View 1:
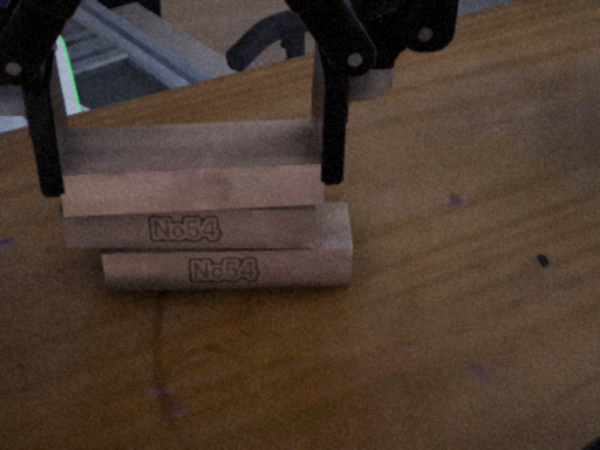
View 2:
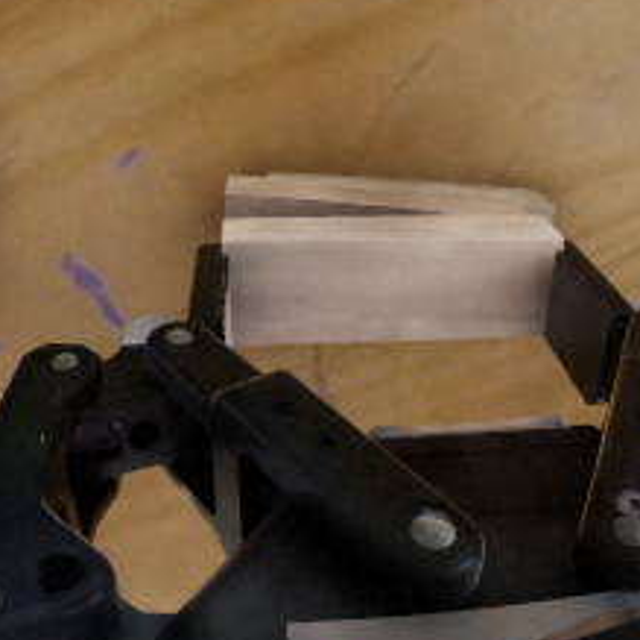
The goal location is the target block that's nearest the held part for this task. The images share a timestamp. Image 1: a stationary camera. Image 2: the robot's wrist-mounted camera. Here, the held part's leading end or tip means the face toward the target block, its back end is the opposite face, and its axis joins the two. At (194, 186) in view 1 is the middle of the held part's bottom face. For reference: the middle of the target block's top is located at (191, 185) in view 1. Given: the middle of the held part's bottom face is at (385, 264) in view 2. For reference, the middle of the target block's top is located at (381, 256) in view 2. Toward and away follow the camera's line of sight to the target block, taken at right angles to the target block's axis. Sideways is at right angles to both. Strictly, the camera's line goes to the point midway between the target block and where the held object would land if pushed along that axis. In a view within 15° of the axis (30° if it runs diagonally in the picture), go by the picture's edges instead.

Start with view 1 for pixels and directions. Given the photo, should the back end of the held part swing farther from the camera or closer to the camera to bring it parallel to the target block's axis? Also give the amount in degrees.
Farther, 1°

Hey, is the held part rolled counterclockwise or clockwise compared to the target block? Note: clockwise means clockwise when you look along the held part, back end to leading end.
Counterclockwise

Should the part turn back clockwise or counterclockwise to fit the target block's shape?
clockwise

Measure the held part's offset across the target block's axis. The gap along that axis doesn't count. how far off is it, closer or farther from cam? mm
closer, 1.8 mm

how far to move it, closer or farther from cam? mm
farther, 1.8 mm

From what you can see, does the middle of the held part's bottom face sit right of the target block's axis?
Yes
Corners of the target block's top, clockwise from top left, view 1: (73, 161), (317, 163), (317, 210), (57, 208)
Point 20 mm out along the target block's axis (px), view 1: (187, 128)
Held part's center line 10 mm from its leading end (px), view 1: (192, 158)
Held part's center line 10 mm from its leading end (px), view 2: (393, 283)
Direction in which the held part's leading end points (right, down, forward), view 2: [-0.03, -0.46, 0.89]
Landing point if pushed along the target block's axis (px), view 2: (385, 263)
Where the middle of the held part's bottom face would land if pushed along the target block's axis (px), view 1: (194, 188)

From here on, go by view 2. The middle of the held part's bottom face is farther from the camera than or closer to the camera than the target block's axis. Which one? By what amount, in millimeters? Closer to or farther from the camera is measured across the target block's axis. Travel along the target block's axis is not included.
Farther, 2.0 mm

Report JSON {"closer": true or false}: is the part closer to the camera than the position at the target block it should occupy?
{"closer": false}
